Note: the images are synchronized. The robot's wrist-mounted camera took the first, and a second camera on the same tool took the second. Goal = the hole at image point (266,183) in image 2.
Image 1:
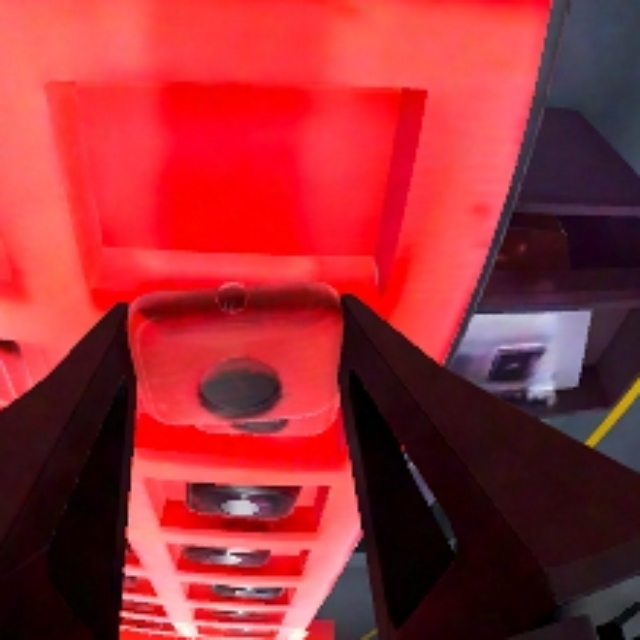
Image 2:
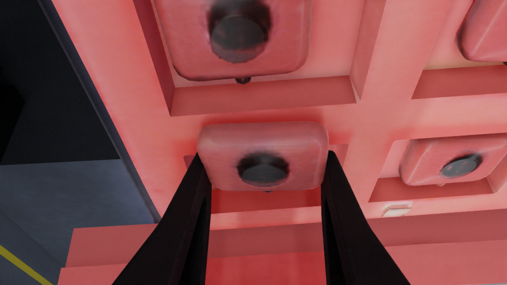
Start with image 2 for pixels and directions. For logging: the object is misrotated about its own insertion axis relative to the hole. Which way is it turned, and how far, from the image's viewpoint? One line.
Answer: counterclockwise 3.6 degrees
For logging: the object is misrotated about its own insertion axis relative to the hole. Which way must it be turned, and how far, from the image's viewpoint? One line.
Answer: clockwise 3.6 degrees
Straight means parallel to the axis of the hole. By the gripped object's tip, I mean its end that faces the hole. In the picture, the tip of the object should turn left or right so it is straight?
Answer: left
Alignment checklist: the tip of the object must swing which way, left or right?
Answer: left
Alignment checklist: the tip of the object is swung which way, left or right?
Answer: right
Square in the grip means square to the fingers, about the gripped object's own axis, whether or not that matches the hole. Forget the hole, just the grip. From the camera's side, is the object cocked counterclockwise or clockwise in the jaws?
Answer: counterclockwise
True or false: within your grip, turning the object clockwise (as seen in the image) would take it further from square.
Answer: False
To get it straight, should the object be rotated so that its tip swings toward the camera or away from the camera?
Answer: Away from the camera
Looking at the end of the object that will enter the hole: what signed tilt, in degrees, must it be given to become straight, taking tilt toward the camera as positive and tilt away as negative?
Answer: -5.2°
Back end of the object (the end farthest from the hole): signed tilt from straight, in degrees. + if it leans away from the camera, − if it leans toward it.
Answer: 5.2°
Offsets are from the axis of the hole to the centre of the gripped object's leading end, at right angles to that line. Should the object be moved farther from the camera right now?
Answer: Yes
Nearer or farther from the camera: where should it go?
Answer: farther
